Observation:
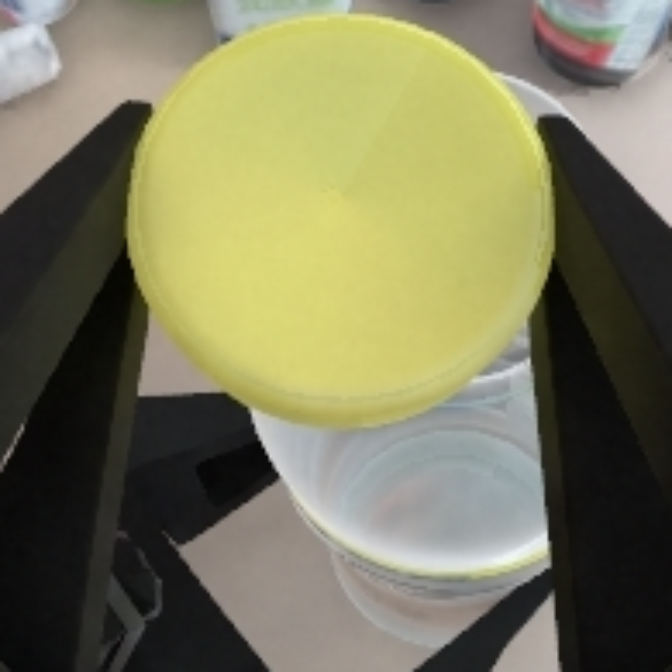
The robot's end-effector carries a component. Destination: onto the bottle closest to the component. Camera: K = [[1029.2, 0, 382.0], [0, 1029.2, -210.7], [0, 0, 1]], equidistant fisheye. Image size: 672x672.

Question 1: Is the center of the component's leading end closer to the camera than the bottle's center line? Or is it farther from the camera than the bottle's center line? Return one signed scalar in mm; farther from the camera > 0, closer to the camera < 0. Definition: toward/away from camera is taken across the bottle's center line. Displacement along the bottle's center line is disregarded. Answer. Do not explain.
-13.7
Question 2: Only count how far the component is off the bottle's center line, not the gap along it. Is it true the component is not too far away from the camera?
Yes
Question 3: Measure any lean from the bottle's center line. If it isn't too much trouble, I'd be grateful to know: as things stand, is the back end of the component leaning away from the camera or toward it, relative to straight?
Toward
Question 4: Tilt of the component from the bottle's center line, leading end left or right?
Left
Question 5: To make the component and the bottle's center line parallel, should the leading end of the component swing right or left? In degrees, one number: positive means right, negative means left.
5
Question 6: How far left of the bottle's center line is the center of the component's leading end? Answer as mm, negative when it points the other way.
14.0
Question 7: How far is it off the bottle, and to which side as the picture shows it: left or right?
14.0 mm to the left
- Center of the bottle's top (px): (454, 179)
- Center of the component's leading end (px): (340, 244)
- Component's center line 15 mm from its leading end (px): (340, 206)
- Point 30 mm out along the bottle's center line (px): (450, 29)
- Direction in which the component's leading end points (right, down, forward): [-0.04, 0.64, 0.77]
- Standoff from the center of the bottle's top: 11.1 mm
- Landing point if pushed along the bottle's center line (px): (349, 286)
